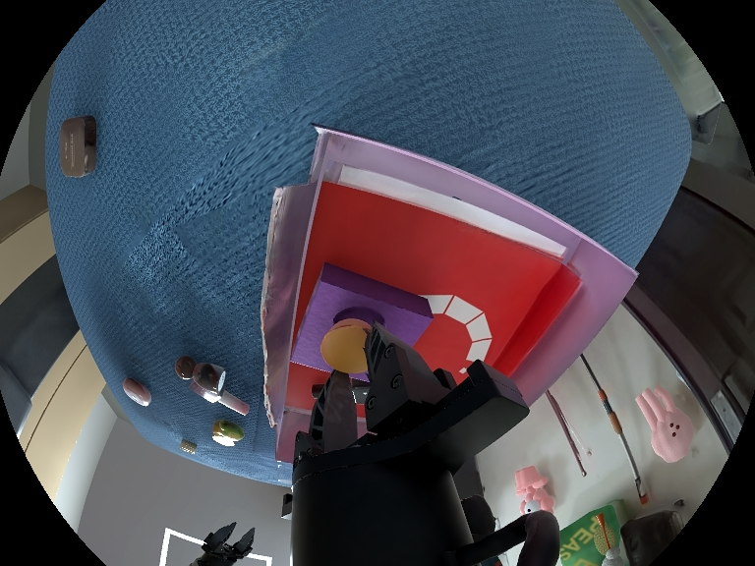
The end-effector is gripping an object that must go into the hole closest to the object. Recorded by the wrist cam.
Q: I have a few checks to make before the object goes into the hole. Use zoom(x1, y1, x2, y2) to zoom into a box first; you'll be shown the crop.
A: zoom(310, 260, 430, 380)
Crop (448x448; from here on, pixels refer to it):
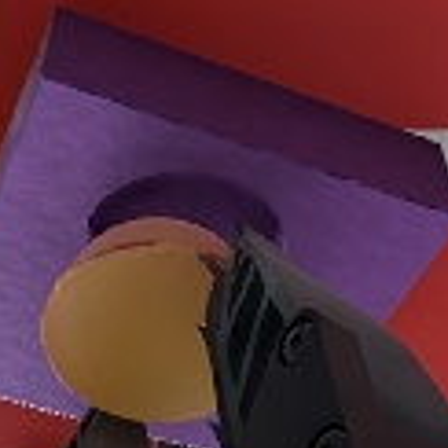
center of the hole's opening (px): (184, 250)
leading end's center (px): (160, 284)
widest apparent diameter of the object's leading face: 168 px
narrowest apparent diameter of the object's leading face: 135 px
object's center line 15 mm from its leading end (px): (157, 335)
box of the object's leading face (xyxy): [77, 213, 244, 349]
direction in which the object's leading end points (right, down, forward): [-0.04, -0.41, 0.91]
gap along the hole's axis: 9.3 mm
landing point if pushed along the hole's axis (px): (161, 250)
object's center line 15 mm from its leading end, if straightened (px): (159, 345)

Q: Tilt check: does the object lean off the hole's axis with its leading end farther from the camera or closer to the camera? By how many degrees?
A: farther, 9°

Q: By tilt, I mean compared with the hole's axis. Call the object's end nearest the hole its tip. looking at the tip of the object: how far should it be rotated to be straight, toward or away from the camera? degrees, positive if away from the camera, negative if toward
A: -9°

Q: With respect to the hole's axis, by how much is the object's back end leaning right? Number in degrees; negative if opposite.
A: -1
